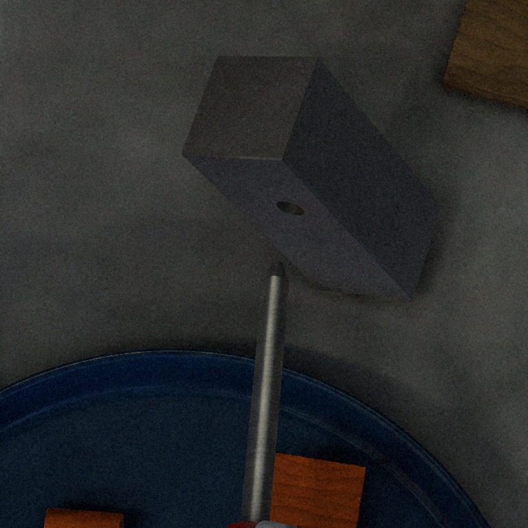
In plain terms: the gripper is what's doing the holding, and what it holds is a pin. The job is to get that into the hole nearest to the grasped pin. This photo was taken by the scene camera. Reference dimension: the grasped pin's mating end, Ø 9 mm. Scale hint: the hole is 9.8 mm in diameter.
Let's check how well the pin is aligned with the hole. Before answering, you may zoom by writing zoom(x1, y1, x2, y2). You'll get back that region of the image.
zoom(190, 170, 360, 340)
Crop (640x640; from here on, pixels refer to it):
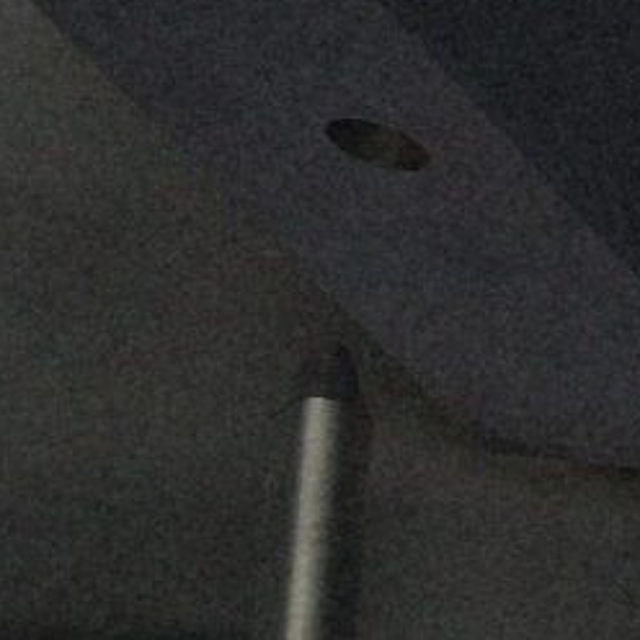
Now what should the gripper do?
Swing the pin's tail end 12° left and 12° farther from the camera, pivoting on its leading end. Shift the pin 1.9 mm left and 1.0 mm farther from the camera. Then push it straight in.
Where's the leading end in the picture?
[329, 349]
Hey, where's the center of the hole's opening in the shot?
[377, 144]
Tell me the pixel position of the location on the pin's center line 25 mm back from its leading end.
[308, 595]
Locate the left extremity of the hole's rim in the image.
[326, 127]
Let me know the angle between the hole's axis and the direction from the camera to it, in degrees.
68°
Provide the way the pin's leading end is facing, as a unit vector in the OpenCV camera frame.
[0.08, -0.85, 0.52]
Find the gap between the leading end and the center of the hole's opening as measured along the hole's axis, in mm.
20.3 mm
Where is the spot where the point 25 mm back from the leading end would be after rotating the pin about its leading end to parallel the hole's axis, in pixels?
[242, 604]
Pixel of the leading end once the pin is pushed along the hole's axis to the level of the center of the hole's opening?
[399, 147]
